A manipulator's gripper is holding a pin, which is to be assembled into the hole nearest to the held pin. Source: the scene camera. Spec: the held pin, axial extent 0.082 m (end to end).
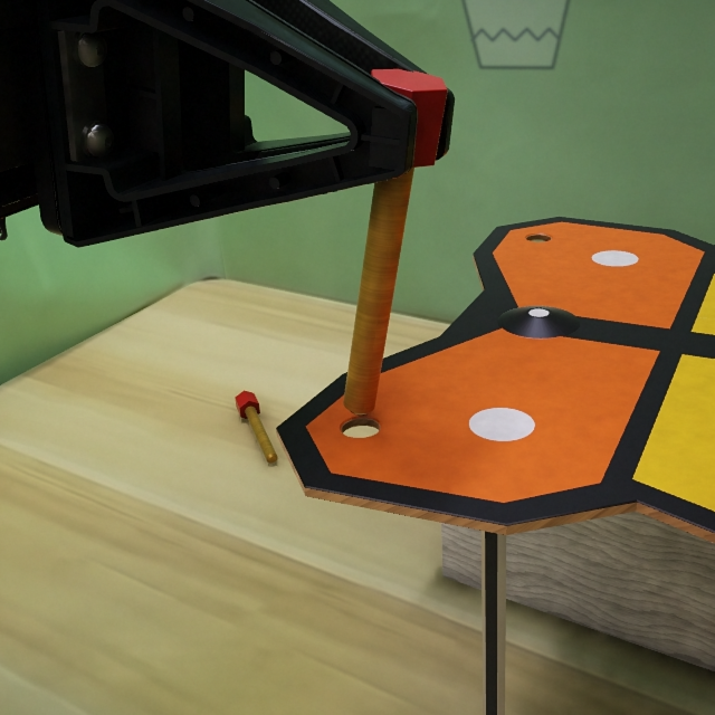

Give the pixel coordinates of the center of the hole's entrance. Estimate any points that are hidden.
[360, 426]
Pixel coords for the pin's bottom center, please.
[358, 409]
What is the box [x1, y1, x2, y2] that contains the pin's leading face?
[342, 399, 374, 418]
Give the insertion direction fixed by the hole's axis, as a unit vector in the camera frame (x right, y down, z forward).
[0.06, 0.90, 0.44]
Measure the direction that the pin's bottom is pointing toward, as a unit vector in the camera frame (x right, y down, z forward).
[-0.12, 0.84, 0.52]
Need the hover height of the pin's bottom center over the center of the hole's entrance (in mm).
3.8
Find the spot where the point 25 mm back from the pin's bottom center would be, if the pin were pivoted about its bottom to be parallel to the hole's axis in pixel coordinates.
[351, 317]
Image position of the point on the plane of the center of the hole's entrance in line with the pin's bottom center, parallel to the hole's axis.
[359, 422]
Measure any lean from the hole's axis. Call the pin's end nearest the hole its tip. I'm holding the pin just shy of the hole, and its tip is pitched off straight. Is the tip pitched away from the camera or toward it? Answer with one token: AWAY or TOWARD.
AWAY
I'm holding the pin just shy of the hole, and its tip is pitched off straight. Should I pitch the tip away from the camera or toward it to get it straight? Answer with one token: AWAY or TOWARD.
TOWARD
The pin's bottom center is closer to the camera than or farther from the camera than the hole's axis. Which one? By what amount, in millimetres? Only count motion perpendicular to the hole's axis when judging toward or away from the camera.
2.3 mm farther
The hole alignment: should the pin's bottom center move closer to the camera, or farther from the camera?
Closer
